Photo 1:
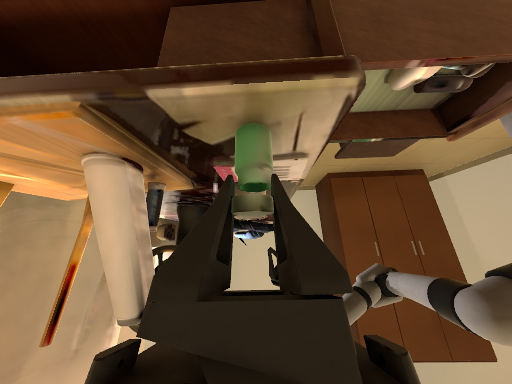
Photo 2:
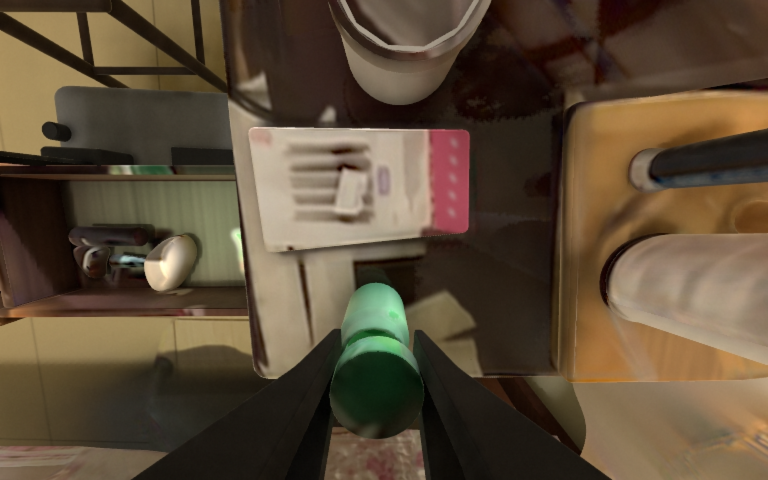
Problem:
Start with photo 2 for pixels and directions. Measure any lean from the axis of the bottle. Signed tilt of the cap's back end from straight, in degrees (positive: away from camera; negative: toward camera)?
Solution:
-3°
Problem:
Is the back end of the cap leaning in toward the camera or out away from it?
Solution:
toward
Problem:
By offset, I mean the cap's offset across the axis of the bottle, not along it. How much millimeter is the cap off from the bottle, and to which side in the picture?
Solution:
1.6 mm to the right
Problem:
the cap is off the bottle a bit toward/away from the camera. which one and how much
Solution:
away, 1.5 mm
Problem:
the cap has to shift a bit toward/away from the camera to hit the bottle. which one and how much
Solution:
toward, 1.5 mm
